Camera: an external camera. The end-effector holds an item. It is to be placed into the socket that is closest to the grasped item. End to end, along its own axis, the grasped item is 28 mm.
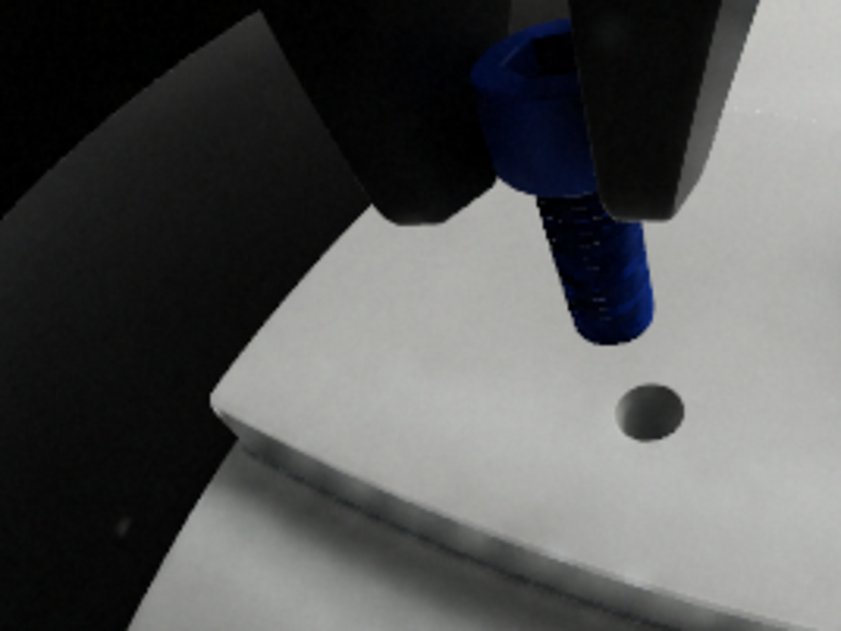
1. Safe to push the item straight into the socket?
Not yet. Swing the item's top 4° away from the camera, pivoting on its lower end. Shift the item 2 mm right and 5 mm away from the camera. Then guide it straight in.
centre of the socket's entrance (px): [649, 411]
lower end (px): [614, 315]
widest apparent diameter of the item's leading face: 82 px
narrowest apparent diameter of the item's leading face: 63 px
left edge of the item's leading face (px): [573, 324]
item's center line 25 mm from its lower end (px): [565, 91]
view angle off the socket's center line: 35°
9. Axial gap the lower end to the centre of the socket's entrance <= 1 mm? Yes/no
no
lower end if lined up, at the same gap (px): [627, 278]
